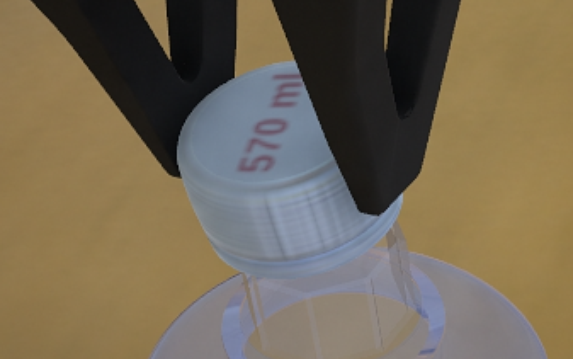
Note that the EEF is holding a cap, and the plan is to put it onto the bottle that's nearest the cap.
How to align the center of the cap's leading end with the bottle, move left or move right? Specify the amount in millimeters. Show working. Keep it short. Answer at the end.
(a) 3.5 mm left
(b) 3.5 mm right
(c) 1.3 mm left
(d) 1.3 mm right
Lower end at x=306, y=210, bottle at x=319, y=241
Gap along the axis ≈ 4.2 mm
Pushed straight on, it lands at x=309, y=230
Its miss has a component of 8.0 px left
Scale that way ≈ 6.26 px/mm
Offset = 8.0 / 6.26 = 1.3 mm
Answer: d
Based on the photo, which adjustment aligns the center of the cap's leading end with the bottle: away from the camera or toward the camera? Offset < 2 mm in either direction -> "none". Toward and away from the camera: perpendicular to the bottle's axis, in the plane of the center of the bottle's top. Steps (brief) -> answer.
Lower end at x=306, y=210, bottle at x=319, y=241
Gap along the axis ≈ 4.2 mm
Pushed straight on, it lands at x=309, y=230
Its miss has a component of 11.9 px away from the camera
Scale that way ≈ 3.9 px/mm
Offset = 11.9 / 3.9 = 3.1 mm
Answer: Toward
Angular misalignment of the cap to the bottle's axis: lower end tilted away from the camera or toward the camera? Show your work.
Lower end at x=306, y=210
10 mm back along its center line: x=290, y=163
If it were straight, that would be at x=296, y=160
The difference has a component of 1.5 px toward the camera
At about 3.81 px/mm, that's 1.5 / 3.81 = 0.4 mm
Its rear end leans asin(0.4 / 10) = 2° that way, so its lower end points away from the camera
Answer: Away
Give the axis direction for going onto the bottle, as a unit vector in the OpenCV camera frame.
[0.10, 0.77, 0.62]
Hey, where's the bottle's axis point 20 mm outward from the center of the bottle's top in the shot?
x=301, y=140
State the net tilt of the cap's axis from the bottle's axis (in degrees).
6°
